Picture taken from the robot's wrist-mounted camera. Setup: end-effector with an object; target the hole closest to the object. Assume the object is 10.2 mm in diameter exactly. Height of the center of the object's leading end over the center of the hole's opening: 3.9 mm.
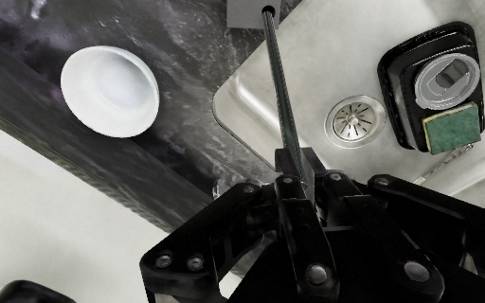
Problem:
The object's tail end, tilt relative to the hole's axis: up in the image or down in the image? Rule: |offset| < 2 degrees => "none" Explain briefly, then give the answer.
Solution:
Leading end at (266, 16)
50 mm back along its center line: (271, 40)
If it were straight, that would be at (267, 24)
The difference has a component of 16.9 px down in the image
At about 1.19 px/mm, that's 16.9 / 1.19 = 14.2 mm
Its tail end leans asin(14.2 / 50) = 16° that way, so its leading end points up in the image
So: Down

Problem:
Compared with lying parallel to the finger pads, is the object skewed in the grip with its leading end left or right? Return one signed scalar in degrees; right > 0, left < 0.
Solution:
1

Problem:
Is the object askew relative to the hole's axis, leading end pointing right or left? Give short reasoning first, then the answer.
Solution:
Leading end at (266, 16)
50 mm back along its center line: (271, 40)
If it were straight, that would be at (267, 24)
The difference has a component of 4.7 px right
At about 1.12 px/mm, that's 4.7 / 1.12 = 4.2 mm
Its tail end leans asin(4.2 / 50) = 5° that way, so its leading end points left
So: Left

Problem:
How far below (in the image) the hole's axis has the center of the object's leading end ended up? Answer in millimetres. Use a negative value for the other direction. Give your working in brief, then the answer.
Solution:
Leading end at (266, 16), hole at (268, 12)
Gap along the axis ≈ 3.9 mm
Pushed straight in, it lands at (266, 15)
Its miss has a component of 2.8 px down in the image
Scale that way ≈ 1.06 px/mm
Offset = 2.8 / 1.06 = 2.6 mm
So: 2.6
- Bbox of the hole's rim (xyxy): [261, 5, 275, 20]
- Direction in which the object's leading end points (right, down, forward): [-0.03, -0.75, 0.66]
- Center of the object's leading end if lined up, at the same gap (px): (268, 13)
